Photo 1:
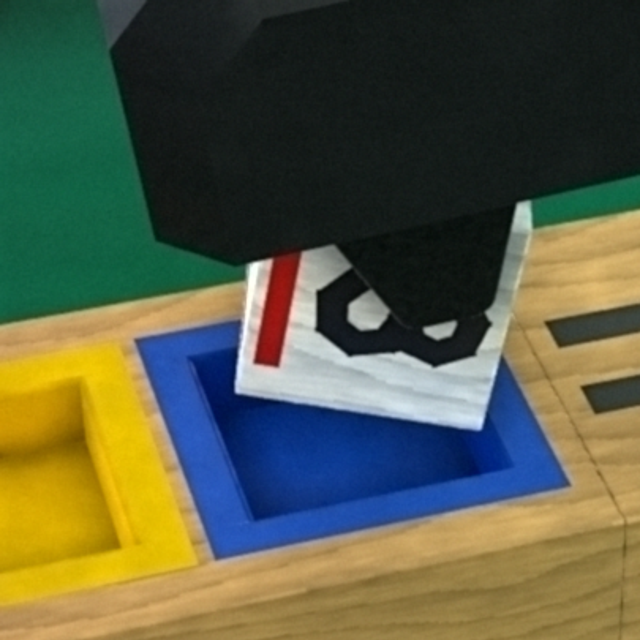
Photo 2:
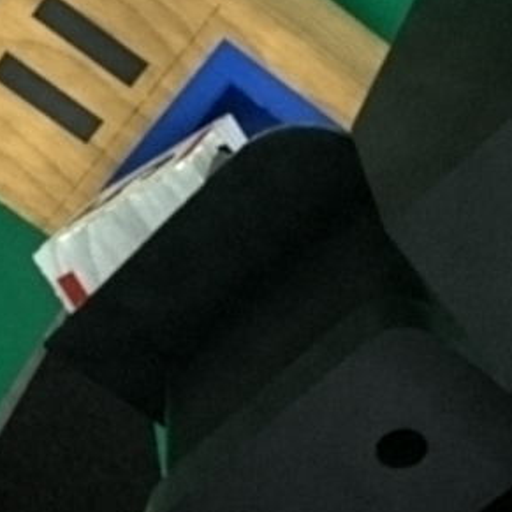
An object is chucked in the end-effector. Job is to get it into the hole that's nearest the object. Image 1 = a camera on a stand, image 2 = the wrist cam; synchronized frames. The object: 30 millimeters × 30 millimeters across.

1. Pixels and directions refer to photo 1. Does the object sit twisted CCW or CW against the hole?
It sits twisted 18° CW.
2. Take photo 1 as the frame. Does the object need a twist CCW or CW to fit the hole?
It needs an 18° twist CCW.
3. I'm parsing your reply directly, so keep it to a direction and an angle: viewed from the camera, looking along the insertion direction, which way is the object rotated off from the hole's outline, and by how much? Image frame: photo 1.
clockwise 18°
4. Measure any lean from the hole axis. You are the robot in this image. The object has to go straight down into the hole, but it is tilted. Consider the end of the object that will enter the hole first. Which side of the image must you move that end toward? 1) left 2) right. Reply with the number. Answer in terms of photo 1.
2
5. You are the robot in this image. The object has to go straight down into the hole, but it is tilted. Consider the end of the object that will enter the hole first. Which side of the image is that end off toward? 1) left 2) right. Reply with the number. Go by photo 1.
1
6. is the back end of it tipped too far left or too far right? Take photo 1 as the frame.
right
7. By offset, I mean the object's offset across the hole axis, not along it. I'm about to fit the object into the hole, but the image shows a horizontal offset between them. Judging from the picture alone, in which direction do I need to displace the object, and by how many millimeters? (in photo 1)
Left, 2 mm.
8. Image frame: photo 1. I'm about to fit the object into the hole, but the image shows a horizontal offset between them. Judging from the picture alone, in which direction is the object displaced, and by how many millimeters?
Right, 2 mm.
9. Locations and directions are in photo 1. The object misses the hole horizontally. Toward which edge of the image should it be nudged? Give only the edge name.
left
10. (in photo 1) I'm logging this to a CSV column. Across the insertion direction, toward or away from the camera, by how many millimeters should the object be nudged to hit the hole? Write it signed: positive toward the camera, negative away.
7
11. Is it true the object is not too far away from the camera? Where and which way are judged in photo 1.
No
